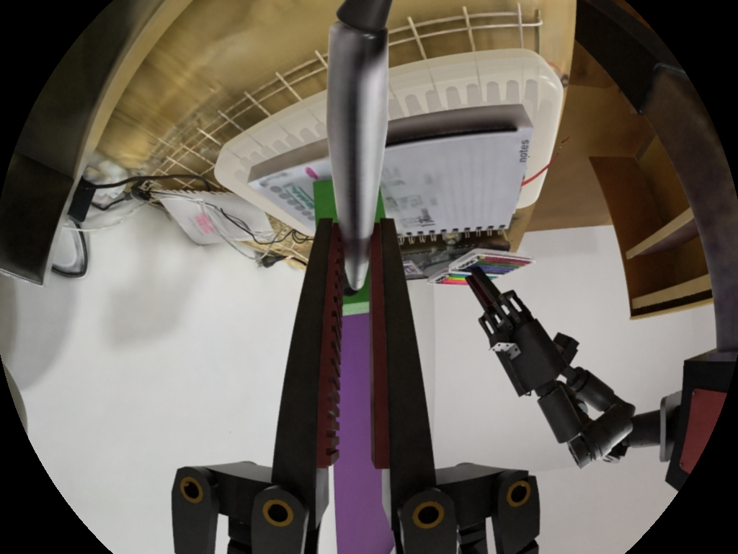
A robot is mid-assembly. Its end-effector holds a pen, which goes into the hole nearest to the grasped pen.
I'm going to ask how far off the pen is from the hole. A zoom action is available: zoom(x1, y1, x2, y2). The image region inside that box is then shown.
zoom(310, 230, 410, 330)
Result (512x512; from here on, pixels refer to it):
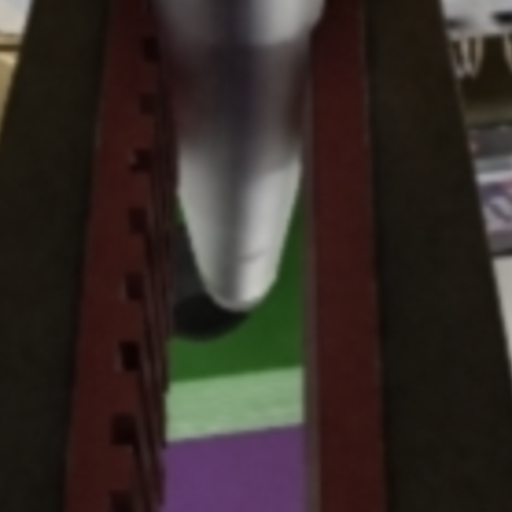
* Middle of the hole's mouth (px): (198, 280)
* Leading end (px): (238, 280)
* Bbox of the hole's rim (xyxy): [143, 228, 252, 334]
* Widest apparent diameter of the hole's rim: 108 px
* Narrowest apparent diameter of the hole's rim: 105 px
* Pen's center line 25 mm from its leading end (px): (237, 218)
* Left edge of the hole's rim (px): (143, 280)
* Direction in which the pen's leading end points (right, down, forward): [-0.04, 0.26, 0.96]
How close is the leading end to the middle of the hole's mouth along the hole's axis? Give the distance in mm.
Hard to tell from nearly end-on: about 0 to 15 mm. A side view would settle it.
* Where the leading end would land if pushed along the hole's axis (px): (237, 294)
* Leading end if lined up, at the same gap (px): (196, 265)
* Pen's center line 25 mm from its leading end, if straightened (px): (240, 222)
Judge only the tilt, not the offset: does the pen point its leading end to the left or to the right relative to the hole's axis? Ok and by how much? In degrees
Right, 1°
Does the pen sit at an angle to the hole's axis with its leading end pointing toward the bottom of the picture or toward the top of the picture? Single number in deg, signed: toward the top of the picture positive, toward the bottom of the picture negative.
-1
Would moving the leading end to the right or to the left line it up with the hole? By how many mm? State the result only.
Left, 4.7 mm
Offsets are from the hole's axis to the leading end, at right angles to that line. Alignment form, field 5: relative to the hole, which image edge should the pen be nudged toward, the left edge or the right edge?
Left edge
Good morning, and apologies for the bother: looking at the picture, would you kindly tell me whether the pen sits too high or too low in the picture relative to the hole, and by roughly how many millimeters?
Too low, by 1.6 mm
